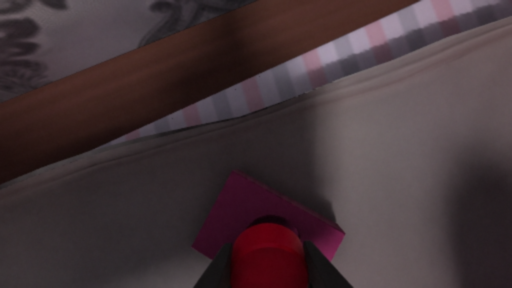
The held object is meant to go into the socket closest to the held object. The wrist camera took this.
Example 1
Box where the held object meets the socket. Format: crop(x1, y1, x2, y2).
crop(180, 138, 330, 288)
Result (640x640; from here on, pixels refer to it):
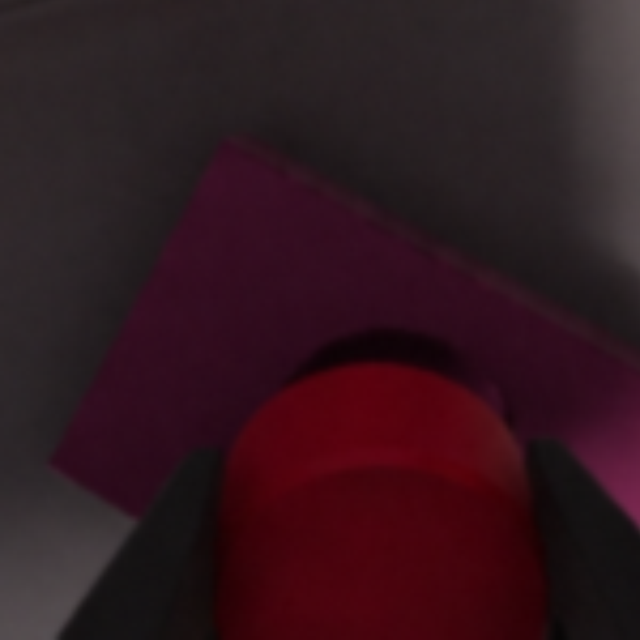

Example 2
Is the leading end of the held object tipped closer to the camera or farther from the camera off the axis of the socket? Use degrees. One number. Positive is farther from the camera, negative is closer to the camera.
-16.4

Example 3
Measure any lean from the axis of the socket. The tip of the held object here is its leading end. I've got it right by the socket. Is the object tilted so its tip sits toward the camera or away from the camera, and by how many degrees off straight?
Tip toward the camera, 16.4°

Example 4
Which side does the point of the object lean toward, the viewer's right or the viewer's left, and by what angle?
The viewer's left, 7.0°

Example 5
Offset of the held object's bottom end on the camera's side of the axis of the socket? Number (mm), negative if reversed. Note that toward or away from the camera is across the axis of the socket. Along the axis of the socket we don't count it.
6.1
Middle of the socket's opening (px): [390, 458]
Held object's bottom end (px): [375, 500]
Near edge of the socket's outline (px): [406, 330]
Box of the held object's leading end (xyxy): [222, 363, 527, 629]
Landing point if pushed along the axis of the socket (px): [387, 407]
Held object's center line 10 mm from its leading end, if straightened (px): [369, 542]
